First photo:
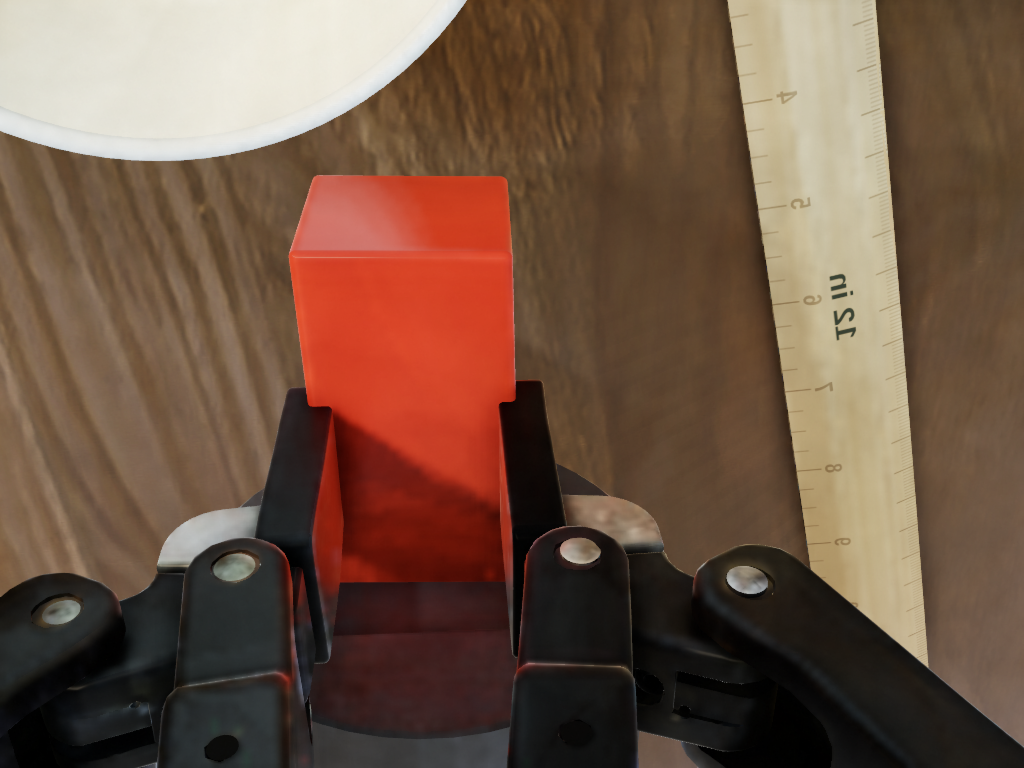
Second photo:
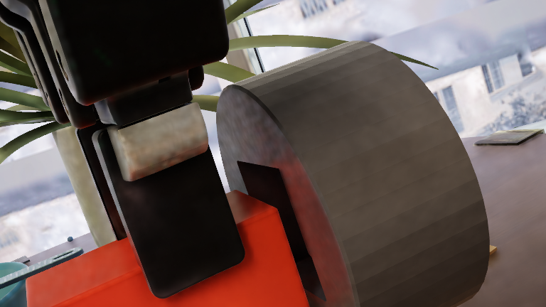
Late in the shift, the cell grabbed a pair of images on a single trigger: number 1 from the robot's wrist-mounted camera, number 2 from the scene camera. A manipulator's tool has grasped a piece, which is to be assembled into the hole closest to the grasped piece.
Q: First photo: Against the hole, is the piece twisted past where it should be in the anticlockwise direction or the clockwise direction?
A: clockwise
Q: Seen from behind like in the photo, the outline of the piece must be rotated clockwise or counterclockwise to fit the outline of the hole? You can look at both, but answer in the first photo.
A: counterclockwise
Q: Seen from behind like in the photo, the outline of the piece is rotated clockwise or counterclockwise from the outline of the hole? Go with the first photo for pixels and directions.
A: clockwise
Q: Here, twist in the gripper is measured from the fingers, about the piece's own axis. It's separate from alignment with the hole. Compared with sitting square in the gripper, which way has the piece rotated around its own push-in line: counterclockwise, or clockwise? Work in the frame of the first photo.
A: It has rotated clockwise, by 2 degrees.
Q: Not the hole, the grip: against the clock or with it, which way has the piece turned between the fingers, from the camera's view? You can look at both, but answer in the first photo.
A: with
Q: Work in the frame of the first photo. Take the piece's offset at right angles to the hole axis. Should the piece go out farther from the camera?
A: No
